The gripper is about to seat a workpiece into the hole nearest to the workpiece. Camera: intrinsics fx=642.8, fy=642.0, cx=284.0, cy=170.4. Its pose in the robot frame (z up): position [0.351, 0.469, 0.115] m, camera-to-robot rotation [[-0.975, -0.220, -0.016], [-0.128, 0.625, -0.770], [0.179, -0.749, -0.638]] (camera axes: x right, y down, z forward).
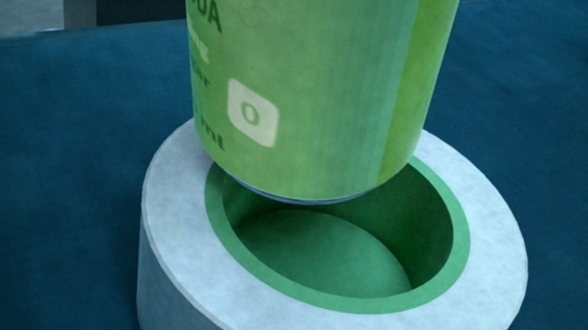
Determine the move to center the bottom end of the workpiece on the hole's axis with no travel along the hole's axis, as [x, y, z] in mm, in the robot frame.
[-11.7, 15.8, 0.0]
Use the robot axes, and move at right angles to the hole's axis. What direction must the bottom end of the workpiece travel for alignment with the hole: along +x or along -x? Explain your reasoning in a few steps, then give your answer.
Move right ≈ 13.1 mm, along [-1.00, 0.09, 0.00]
Move to the far side ≈ -14.6 mm, along [-0.09, -1.00, 0.00]
x: 13.1 × -1.0 + -14.6 × -0.09 = -11.8 mm
So: -x
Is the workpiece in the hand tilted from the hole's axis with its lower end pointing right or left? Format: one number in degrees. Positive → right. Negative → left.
+6
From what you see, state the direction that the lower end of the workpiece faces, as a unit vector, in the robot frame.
[-0.11, -0.13, -0.98]
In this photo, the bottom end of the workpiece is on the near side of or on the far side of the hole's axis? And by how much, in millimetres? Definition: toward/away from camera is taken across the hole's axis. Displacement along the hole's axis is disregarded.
far side, 14.6 mm
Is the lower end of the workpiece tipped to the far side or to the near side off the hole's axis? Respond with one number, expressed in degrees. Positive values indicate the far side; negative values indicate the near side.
+8
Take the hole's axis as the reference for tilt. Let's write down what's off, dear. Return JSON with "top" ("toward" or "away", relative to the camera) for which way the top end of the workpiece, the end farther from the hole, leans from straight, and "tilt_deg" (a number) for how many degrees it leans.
{"top": "toward", "tilt_deg": 8}
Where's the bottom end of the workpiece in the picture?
(305, 133)
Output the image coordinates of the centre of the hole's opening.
(339, 203)
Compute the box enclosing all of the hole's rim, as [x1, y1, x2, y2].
[223, 131, 452, 298]
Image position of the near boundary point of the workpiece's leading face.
(283, 205)
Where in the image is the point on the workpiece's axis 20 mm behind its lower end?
(311, 71)
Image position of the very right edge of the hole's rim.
(453, 236)
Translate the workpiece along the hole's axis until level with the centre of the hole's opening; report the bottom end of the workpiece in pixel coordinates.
(300, 154)
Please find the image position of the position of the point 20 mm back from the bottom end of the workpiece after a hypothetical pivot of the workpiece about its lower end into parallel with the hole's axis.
(322, 67)
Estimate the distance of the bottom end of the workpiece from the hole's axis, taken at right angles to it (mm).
19.6 mm
